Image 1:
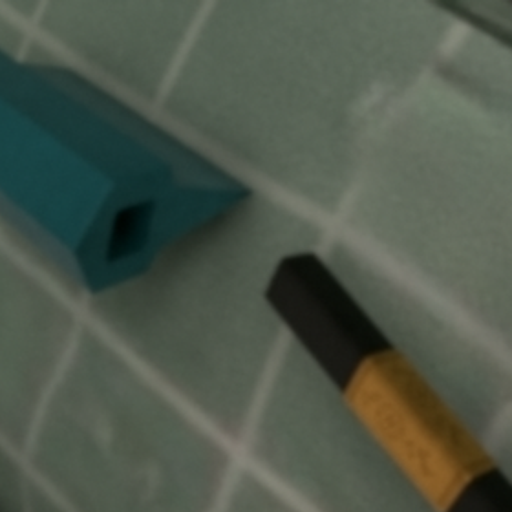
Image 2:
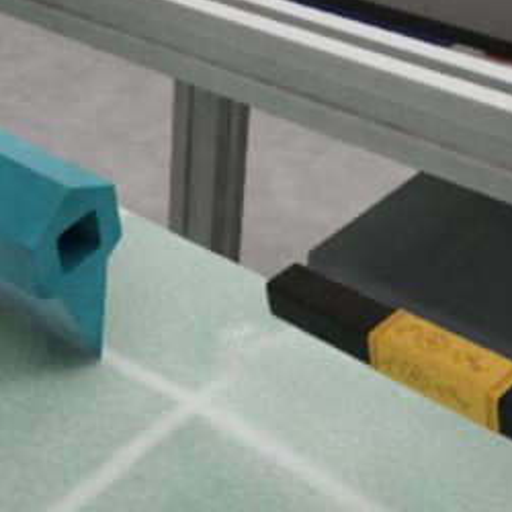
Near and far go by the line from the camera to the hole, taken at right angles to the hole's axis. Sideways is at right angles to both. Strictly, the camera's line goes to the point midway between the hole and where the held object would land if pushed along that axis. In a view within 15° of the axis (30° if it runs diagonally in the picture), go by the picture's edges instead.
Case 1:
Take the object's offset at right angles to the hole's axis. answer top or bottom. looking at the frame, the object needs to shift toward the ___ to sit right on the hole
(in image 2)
bottom
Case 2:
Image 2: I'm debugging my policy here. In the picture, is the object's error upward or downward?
Upward
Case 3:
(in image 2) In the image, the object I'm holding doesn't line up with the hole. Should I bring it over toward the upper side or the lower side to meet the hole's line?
lower
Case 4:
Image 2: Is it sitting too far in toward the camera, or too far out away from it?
Too far out away from it
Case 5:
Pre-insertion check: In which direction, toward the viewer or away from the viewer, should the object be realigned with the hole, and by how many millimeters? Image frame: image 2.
Toward the viewer, 5.7 mm
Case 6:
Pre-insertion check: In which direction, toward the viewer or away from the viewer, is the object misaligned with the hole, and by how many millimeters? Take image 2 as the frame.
Away from the viewer, 5.7 mm
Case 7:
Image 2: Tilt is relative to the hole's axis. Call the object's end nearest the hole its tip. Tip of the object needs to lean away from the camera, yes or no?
No
